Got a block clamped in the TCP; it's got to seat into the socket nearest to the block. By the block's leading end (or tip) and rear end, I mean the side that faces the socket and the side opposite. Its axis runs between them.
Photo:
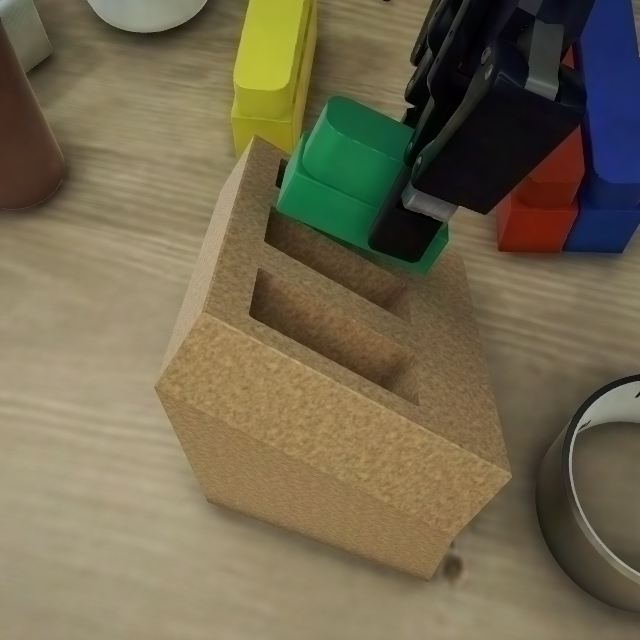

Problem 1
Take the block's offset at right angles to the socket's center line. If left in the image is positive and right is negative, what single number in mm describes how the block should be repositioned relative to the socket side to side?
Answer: -5.0 mm
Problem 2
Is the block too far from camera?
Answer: Yes
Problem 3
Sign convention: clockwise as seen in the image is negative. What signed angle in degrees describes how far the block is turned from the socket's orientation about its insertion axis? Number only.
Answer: 2
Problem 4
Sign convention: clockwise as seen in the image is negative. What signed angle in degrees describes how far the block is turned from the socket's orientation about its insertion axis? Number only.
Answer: 2
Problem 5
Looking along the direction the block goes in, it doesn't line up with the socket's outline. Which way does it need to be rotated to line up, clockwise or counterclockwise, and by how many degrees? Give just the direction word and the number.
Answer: clockwise 2
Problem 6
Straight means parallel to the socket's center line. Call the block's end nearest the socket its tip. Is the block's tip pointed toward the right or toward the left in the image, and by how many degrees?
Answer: Toward the right, 3°
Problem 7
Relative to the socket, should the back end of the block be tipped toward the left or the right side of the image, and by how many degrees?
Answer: Toward the right side, 3 degrees
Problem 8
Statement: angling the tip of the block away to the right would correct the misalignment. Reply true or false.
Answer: false
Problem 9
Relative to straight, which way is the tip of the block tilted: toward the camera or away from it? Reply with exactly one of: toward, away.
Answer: away
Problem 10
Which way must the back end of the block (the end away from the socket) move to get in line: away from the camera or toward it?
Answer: Away from the camera
